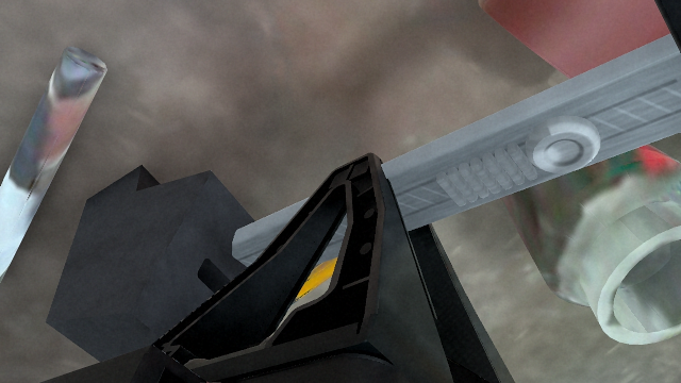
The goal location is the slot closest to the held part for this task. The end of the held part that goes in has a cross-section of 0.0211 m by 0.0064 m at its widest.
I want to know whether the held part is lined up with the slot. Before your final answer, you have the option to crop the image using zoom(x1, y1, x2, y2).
zoom(170, 13, 540, 383)
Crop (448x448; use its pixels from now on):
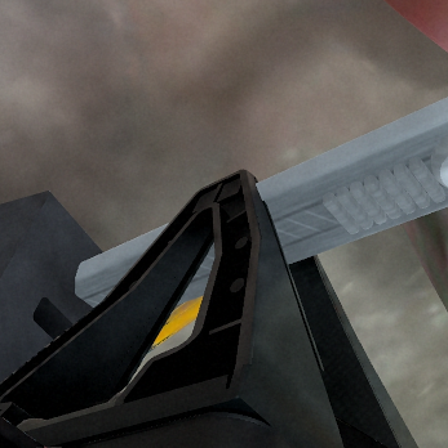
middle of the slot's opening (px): (64, 332)
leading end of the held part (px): (93, 298)
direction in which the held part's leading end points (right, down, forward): [-0.77, 0.34, 0.53]
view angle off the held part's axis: 47°
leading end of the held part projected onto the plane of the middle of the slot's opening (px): (67, 302)
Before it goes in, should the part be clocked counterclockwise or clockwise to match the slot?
clockwise
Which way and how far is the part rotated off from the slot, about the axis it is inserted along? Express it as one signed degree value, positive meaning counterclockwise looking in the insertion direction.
+5°
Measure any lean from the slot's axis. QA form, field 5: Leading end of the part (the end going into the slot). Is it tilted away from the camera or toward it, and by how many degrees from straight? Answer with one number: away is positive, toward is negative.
2°
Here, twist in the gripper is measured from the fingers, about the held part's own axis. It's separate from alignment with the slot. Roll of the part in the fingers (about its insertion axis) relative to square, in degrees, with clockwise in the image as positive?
-5°
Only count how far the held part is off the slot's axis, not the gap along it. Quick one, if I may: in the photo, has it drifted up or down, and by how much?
Up, 7.5 mm
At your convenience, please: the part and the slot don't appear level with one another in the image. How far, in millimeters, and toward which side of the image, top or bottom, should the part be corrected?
Toward the bottom, 7.5 mm
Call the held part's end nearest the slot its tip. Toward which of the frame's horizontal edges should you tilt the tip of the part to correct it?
Toward the top edge
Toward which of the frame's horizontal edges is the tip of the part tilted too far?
Toward the bottom edge
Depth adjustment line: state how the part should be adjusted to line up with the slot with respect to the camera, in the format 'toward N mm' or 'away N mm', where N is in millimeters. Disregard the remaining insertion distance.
toward 2.6 mm
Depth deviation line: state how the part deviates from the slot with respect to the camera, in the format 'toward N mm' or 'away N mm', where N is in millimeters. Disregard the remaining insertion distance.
away 2.6 mm
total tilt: 9°
